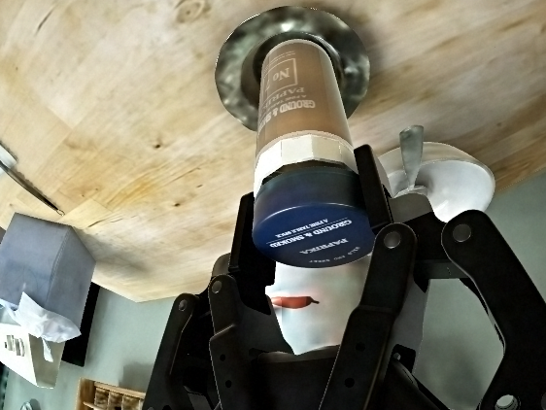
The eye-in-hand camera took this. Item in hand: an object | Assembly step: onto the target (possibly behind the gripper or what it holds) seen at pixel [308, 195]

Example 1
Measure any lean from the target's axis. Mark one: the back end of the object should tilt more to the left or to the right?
right

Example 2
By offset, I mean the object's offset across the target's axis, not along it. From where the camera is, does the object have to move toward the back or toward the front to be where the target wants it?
front

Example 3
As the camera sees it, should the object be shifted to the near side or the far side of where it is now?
the near side

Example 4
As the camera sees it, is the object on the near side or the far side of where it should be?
the far side

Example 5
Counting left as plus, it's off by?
-3 mm
